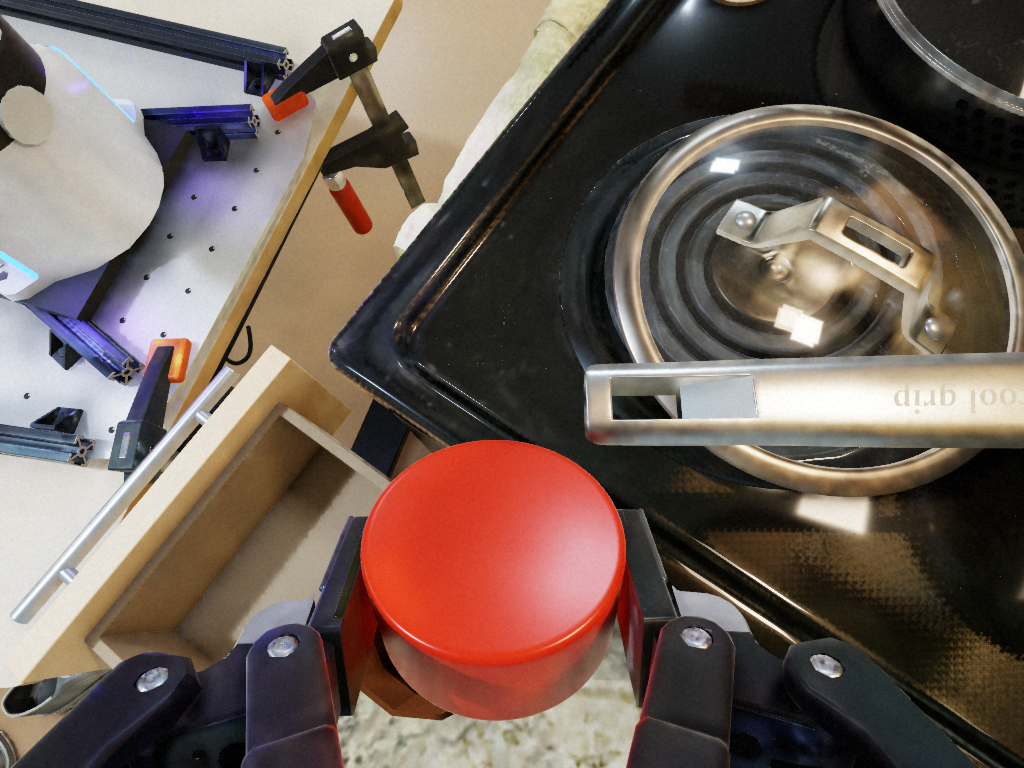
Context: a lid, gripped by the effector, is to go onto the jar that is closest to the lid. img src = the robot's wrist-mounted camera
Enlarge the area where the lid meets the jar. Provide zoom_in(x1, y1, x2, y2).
zoom_in(170, 218, 720, 768)
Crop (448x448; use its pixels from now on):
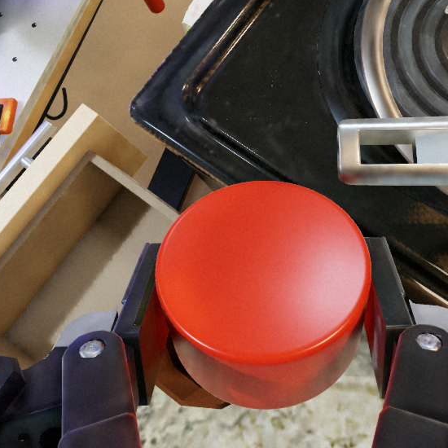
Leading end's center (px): (266, 312)
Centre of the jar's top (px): (209, 324)
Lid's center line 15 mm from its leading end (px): (265, 285)
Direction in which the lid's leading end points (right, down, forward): [0.01, 0.73, 0.68]
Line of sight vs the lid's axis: 28 degrees
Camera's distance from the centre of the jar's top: 17.5 cm
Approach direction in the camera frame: [0.08, 0.32, 0.95]

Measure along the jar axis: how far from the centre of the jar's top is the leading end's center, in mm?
Unclear from nearly end-on: roughly 5 to 24 mm. A side view would help.
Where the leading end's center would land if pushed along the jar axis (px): (271, 311)
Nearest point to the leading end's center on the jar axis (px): (199, 326)

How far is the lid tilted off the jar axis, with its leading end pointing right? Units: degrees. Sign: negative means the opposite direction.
-3

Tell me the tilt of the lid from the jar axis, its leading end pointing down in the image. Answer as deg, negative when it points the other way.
28

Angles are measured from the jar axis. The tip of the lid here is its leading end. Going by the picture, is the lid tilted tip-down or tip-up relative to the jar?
tip-down

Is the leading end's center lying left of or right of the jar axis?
Right

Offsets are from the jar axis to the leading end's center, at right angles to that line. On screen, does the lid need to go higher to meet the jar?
No

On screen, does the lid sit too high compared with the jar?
Yes
